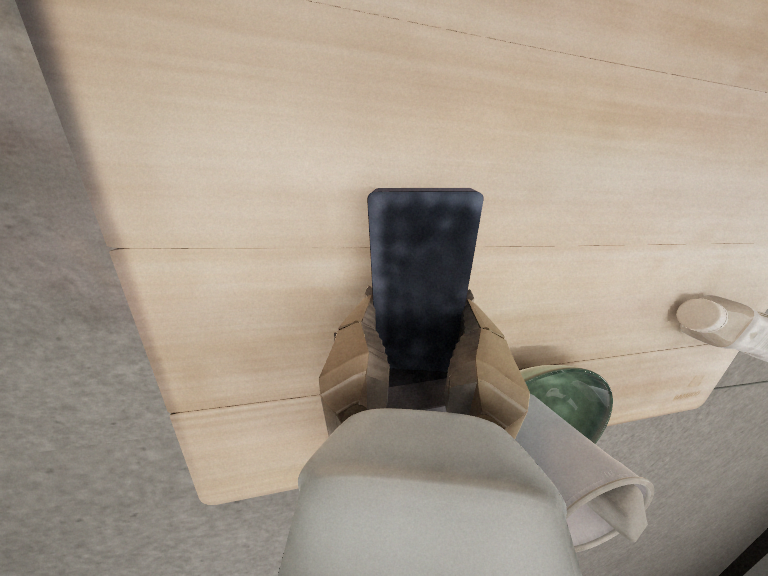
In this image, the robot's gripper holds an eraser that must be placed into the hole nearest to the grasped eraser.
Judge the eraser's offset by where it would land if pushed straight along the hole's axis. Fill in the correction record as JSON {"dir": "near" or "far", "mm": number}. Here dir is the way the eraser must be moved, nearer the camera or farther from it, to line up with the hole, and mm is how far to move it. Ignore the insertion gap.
{"dir": "near", "mm": 8}
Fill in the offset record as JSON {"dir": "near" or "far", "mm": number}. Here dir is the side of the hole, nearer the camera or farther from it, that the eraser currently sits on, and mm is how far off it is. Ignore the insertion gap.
{"dir": "far", "mm": 8}
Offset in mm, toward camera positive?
-8 mm
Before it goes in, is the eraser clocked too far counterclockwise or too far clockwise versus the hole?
clockwise
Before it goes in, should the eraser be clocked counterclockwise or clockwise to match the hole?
counterclockwise
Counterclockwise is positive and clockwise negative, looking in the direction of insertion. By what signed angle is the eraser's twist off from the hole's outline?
-18°
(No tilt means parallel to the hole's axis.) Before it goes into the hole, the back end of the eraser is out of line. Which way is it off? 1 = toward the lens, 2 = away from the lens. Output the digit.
1
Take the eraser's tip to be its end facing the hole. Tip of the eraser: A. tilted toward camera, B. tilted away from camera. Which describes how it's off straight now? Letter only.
B
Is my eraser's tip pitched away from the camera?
Yes.
